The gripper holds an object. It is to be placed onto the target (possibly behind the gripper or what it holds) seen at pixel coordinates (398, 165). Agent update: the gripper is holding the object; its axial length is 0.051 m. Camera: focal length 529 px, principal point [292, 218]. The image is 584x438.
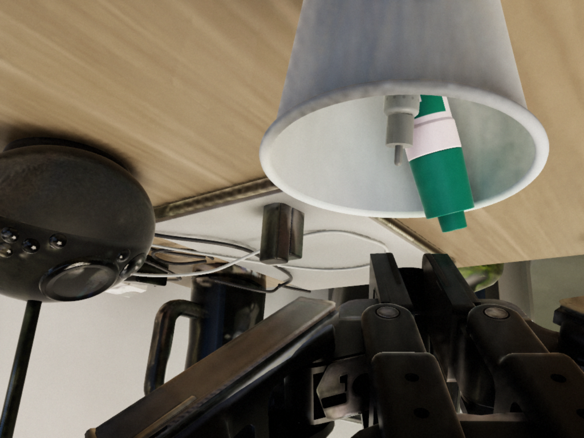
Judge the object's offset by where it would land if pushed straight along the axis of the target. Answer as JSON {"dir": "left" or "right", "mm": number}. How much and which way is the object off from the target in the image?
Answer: {"dir": "right", "mm": 2}
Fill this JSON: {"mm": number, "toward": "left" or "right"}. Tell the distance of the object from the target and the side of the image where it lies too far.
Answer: {"mm": 2, "toward": "right"}
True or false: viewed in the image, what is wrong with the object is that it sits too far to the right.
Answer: True
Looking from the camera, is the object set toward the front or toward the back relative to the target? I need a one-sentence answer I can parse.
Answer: It is set toward the back.
